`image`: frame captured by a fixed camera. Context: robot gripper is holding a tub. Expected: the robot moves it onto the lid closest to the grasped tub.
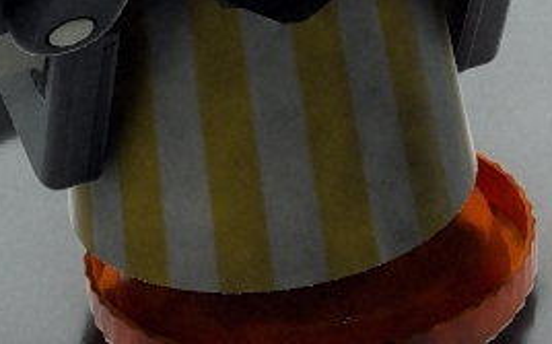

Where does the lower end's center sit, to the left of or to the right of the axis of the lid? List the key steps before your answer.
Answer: Lower end at x=272, y=186, lid at x=308, y=228
Gap along the axis ≈ 8.7 mm
Pushed straight on, it lands at x=279, y=252
Its miss has a component of 30.9 px to the left
Scale that way ≈ 8.8 px/mm
Offset = 30.9 / 8.8 = 3.5 mm
=> left
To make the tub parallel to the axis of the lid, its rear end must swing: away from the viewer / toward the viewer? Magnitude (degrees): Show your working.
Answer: If it were straight, the tub would be seen about 59° from end-on
It's seen about 61° from end-on
Its rear end leans 61 - 59 = 2° away from the viewer, so its lower end points toward the viewer
=> 2° toward
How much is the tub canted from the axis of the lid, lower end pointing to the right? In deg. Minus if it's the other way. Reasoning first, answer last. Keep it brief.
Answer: Lower end at x=272, y=186
20 mm back along its center line: x=251, y=30
If it were straight, that would be at x=257, y=31
The difference has a component of 5.2 px to the left
At about 9.02 px/mm, that's 5.2 / 9.02 = 0.6 mm
Its rear end leans asin(0.6 / 20) = 2° that way, so its lower end points to the right
=> 2
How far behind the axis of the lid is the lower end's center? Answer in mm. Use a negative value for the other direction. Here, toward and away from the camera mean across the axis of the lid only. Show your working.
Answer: Lower end at x=272, y=186, lid at x=308, y=228
Gap along the axis ≈ 8.7 mm
Pushed straight on, it lands at x=279, y=252
Its miss has a component of 21.2 px toward the viewer
Scale that way ≈ 4.56 px/mm
Offset = 21.2 / 4.56 = 4.6 mm
=> -4.6
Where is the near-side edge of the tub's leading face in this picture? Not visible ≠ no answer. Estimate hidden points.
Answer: x=282, y=290
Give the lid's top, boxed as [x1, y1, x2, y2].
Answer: [128, 134, 489, 327]
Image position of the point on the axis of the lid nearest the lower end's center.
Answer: x=301, y=162
